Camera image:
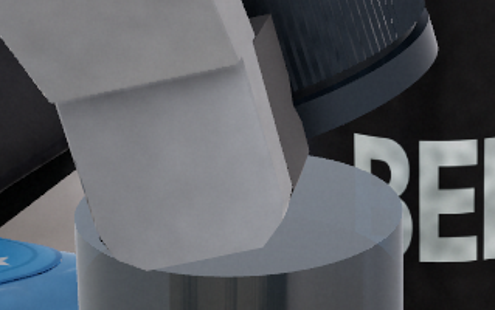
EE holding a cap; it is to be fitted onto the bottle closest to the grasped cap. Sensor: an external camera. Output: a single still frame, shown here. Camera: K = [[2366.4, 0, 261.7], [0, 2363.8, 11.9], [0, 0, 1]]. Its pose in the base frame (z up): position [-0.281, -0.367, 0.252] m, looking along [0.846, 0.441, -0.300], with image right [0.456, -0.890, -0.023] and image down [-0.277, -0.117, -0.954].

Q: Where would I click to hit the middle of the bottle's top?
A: (238, 209)
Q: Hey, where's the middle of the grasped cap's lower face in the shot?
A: (256, 96)
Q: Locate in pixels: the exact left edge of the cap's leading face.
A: (76, 148)
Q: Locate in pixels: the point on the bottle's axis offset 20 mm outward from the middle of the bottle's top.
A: (232, 17)
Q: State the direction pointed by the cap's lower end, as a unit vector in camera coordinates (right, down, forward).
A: [0.29, 0.93, 0.25]
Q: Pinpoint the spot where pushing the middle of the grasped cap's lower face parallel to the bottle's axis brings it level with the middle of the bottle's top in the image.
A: (257, 162)
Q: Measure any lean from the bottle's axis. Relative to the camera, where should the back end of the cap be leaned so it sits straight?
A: Toward the camera
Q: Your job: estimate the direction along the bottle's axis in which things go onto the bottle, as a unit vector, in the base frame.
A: [0.00, 0.00, -1.00]
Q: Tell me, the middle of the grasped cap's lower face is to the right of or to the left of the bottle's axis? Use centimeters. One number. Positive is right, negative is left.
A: 0.21
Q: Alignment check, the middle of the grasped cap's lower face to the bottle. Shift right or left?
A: Left
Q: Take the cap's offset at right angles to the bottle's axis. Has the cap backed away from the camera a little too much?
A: Yes
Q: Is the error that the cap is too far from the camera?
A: Yes
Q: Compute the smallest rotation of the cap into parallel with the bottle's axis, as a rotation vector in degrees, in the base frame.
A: [15, 5, 0]
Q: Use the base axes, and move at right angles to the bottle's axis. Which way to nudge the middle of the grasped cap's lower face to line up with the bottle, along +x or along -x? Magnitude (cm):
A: 1.24 cm -x
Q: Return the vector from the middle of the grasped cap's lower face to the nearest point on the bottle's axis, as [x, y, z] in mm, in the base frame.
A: [-12.4, -4.2, 0.0]
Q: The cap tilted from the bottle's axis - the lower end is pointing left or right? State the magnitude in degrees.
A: 15 degrees right
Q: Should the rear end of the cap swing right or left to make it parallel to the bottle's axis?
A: Right
